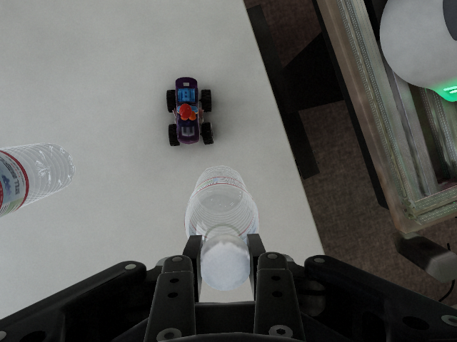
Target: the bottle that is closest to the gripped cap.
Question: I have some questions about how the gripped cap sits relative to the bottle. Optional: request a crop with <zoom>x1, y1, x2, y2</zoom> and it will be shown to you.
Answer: <zoom>180, 220, 280, 320</zoom>
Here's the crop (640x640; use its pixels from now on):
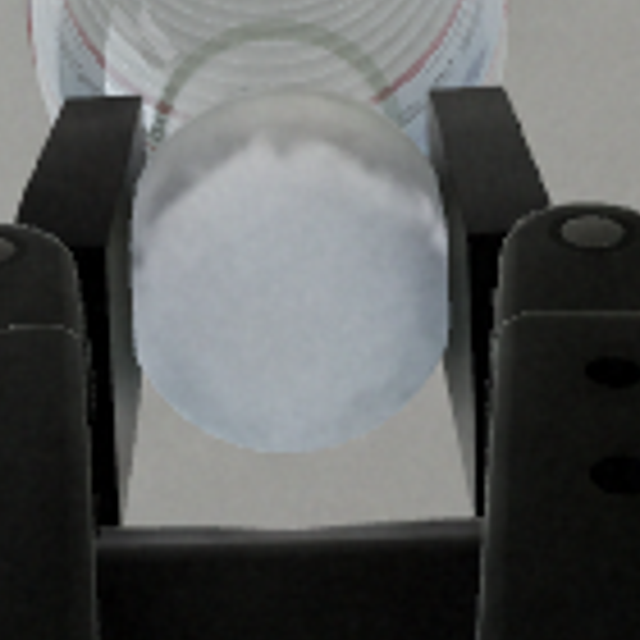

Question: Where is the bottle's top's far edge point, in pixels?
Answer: (285, 289)

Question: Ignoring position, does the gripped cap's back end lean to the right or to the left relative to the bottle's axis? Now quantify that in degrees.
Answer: 0.6° left

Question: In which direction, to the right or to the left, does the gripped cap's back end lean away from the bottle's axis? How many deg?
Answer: 0.6° left

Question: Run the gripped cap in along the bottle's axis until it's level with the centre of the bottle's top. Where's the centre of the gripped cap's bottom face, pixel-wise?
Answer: (279, 123)

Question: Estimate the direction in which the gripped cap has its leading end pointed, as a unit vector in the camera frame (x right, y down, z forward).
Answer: [-0.03, -0.09, 1.00]

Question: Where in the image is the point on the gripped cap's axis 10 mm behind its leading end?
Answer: (289, 290)

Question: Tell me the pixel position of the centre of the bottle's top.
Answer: (279, 185)

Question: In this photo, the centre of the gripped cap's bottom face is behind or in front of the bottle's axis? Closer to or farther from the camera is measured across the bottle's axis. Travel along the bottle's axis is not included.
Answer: In front

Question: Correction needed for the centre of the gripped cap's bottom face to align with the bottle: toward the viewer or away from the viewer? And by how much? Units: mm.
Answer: 6.7 mm away

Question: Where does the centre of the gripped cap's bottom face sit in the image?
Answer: (287, 242)
